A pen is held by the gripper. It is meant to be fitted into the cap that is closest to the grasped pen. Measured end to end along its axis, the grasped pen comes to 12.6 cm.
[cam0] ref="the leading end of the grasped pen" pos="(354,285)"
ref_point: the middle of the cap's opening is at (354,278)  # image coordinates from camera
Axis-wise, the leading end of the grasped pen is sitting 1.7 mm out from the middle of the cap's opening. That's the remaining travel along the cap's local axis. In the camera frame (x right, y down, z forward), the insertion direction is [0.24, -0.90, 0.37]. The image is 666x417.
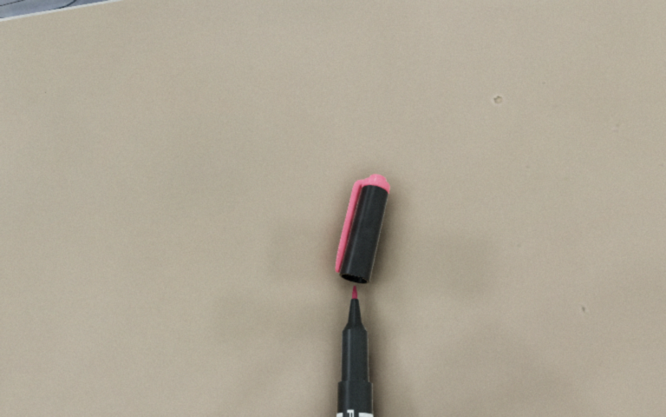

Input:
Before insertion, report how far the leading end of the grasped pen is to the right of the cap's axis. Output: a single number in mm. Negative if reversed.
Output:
1

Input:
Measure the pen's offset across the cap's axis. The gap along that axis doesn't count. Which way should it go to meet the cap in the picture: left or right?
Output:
Left

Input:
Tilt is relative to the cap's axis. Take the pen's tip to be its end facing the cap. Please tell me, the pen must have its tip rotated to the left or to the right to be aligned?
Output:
To the right.

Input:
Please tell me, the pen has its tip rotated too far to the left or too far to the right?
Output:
Too far to the left.

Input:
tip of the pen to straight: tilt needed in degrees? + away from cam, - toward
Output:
-10°

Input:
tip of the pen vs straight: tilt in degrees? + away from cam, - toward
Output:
+10°

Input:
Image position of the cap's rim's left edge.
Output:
(341,275)

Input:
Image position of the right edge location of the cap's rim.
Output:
(366,282)

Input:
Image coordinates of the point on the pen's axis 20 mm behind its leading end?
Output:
(354,345)

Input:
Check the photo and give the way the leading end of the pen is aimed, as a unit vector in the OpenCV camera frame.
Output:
[0.03, -0.85, 0.52]

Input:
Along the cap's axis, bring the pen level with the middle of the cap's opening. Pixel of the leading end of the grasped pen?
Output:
(355,280)

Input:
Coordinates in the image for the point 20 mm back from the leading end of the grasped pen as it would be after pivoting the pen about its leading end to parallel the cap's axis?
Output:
(340,345)

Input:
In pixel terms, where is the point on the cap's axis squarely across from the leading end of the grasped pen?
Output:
(353,283)
